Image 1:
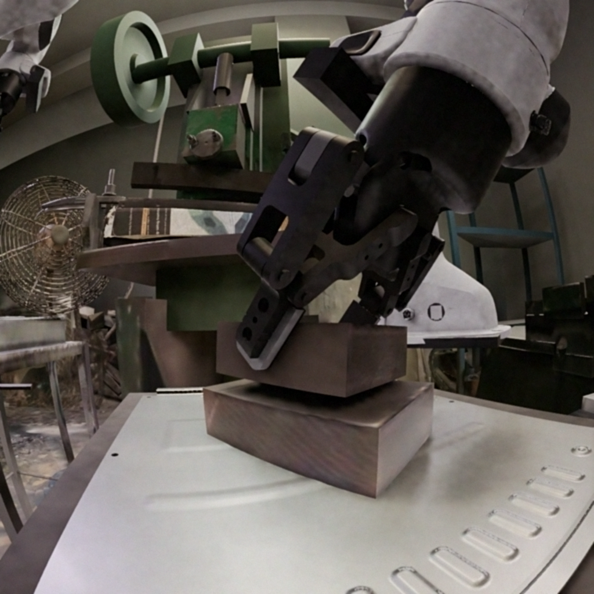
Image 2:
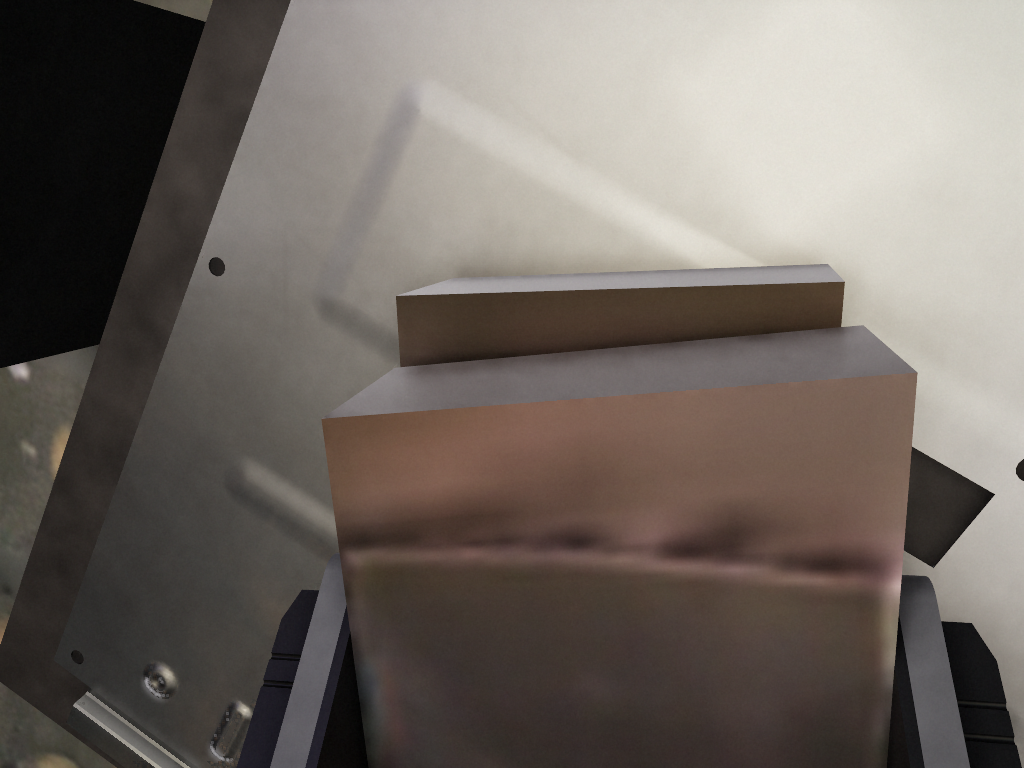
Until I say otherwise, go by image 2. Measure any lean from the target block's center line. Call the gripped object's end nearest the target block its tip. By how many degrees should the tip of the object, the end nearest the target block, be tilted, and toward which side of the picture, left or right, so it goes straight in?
5° to the right

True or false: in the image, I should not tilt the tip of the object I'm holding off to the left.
True

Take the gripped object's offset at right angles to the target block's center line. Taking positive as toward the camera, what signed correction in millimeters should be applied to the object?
-7 mm

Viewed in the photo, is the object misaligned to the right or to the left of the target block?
Right

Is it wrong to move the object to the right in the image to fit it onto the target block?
Yes
